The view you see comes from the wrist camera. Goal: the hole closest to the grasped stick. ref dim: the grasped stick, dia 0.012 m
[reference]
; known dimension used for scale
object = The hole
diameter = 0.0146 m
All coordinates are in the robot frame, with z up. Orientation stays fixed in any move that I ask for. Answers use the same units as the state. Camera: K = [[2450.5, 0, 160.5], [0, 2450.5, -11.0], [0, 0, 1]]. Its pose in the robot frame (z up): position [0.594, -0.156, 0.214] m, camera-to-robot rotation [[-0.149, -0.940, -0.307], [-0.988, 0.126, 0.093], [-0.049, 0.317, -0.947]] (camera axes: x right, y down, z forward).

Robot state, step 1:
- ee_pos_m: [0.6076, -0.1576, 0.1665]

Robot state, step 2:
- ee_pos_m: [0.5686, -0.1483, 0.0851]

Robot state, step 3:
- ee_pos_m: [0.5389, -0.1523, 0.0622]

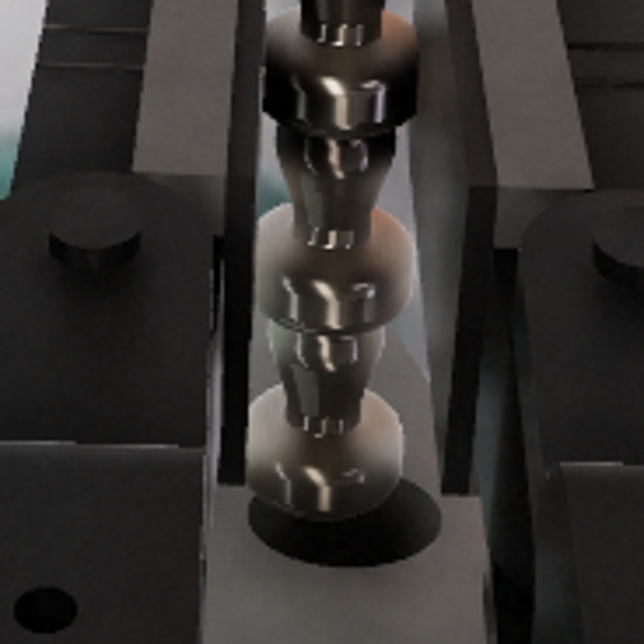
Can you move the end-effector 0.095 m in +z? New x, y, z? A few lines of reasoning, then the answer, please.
Now at [0.5389, -0.1523, 0.0622]
Move by [0.0000, 0.0000, 0.0950]
x: 0.5389 + 0.0000 = 0.5389
y: -0.1523 + 0.0000 = -0.1523
z: 0.0622 + 0.0950 = 0.1572
=> [0.5389, -0.1523, 0.1572]
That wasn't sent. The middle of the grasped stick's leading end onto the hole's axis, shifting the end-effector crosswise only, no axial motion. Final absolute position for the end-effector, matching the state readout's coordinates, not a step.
[0.5386, -0.1542, 0.0607]
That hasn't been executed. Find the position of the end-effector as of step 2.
[0.5686, -0.1483, 0.0851]
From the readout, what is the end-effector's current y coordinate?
-0.1523 m
